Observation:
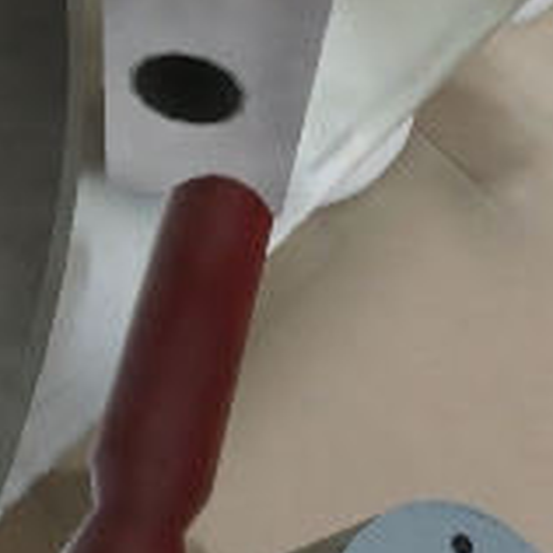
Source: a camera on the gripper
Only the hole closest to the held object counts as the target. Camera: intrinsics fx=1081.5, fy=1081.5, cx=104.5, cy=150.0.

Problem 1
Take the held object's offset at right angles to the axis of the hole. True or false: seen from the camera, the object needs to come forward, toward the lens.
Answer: True

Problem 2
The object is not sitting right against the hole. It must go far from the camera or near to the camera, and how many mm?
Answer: Near to the camera, by 2.6 mm.

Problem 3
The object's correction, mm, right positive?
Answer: -11.7 mm

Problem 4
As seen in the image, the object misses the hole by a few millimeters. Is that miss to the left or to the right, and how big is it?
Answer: To the right, 11.7 mm

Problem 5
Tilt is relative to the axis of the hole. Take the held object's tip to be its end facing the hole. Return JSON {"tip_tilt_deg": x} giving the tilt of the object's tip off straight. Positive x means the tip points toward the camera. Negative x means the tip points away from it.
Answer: {"tip_tilt_deg": 2}

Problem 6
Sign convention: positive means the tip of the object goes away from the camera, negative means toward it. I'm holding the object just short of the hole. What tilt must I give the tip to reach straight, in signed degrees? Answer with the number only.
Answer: 2

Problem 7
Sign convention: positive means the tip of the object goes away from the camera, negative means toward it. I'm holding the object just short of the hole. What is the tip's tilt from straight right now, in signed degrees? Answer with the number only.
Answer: -2
